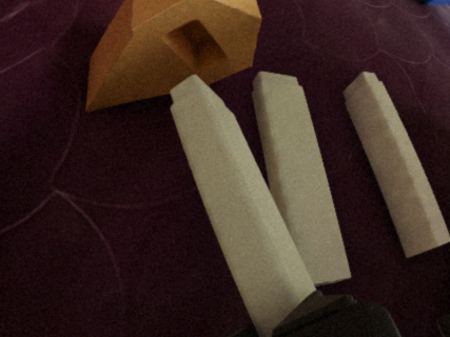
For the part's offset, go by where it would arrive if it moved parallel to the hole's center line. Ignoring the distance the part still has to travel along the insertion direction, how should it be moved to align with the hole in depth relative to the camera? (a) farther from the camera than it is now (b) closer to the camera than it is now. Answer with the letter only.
b
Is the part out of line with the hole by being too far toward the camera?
No
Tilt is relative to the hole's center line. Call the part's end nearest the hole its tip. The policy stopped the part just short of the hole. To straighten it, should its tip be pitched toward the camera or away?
Its tip should be pitched toward the camera.
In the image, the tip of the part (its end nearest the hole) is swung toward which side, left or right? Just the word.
left
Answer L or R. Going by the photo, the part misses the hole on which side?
L
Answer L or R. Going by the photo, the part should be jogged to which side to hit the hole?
R
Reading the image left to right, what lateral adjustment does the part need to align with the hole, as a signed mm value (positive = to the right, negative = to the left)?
+3 mm
